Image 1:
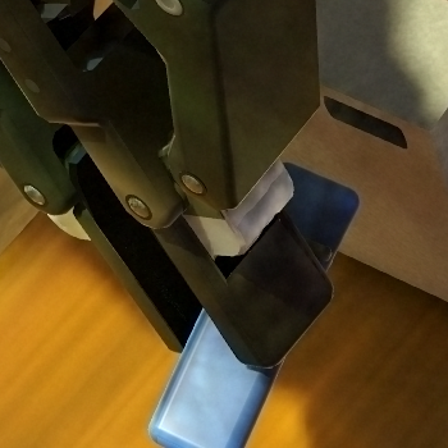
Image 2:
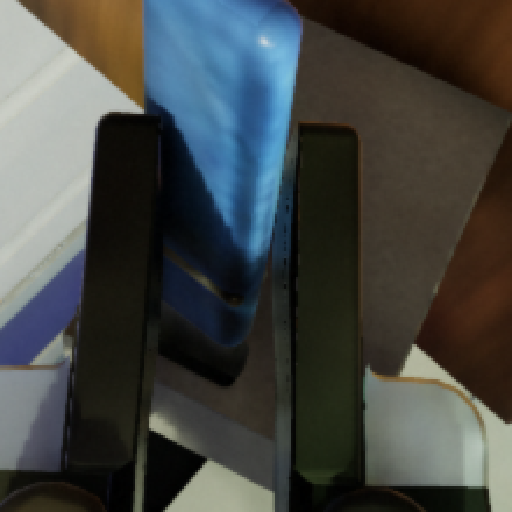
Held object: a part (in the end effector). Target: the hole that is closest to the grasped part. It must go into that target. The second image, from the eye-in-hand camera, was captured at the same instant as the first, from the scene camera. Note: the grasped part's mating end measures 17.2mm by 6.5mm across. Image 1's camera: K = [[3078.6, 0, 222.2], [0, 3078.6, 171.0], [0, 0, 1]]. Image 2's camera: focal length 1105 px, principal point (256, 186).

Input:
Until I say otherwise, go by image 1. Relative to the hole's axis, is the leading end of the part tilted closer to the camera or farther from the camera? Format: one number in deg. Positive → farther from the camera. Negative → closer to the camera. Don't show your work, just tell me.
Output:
-5
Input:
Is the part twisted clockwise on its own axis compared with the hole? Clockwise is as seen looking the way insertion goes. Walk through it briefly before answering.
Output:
Across its leading end, its midline runs from (281, 159) to (363, 195)
Matched to the hole, that would run from (283, 164) to (361, 190)
So it's rolled about 15° clockwise
=> Yes
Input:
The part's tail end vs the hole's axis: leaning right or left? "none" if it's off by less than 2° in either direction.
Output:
Right
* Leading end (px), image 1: (322, 177)
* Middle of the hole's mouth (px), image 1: (365, 122)
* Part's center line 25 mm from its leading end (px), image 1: (262, 296)
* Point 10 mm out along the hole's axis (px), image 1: (335, 163)
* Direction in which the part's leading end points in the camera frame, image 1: [0.44, -0.86, 0.26]
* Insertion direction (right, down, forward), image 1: [0.56, -0.75, 0.35]
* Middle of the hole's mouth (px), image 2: (186, 340)
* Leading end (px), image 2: (195, 308)
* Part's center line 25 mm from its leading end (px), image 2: (206, 194)
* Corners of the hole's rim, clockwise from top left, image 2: (142, 290), (254, 347), (231, 391), (117, 333)
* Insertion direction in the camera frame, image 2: [-0.11, 0.45, 0.88]
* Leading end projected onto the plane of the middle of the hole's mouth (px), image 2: (189, 342)
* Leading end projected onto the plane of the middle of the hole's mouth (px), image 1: (362, 121)
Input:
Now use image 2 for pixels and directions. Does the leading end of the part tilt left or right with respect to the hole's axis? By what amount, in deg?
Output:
2° right
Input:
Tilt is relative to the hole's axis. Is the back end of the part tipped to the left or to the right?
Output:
left
